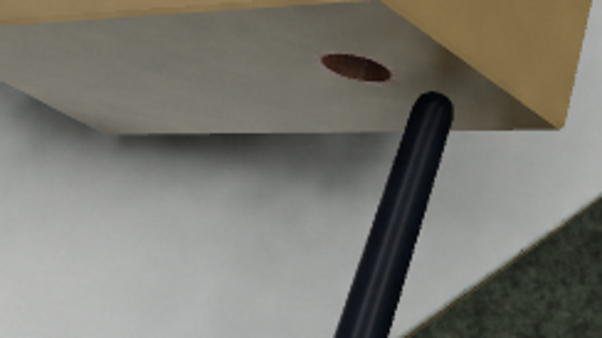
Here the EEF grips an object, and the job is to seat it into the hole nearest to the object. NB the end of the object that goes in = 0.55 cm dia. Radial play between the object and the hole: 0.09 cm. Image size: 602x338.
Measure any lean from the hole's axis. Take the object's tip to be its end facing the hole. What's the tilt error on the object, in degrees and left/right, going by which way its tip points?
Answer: 5° right
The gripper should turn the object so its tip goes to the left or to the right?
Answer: So the tip goes to the left.
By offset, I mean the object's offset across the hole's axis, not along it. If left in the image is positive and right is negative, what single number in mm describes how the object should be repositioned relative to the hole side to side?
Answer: +9 mm
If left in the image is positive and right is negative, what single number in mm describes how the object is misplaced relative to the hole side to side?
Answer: -9 mm
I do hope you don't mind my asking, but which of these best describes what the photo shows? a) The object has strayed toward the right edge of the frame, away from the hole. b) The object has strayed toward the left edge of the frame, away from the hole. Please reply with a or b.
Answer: a
